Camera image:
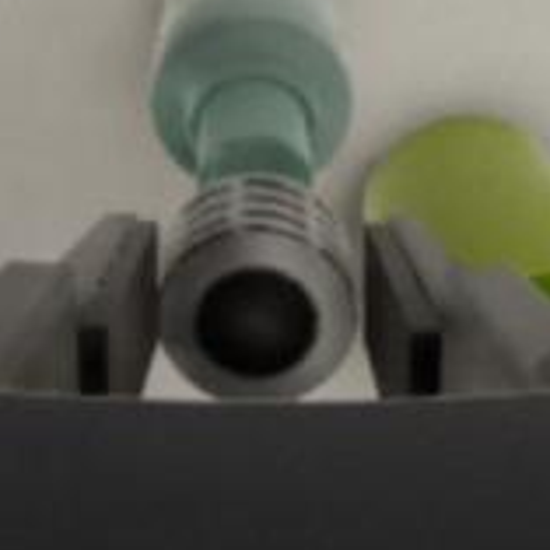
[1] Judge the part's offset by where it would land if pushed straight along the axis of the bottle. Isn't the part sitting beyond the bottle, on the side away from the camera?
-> No
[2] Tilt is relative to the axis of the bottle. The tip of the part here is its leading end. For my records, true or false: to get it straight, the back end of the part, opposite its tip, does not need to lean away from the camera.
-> False
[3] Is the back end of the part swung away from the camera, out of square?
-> No
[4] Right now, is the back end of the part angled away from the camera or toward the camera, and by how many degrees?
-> Toward the camera, 15 degrees
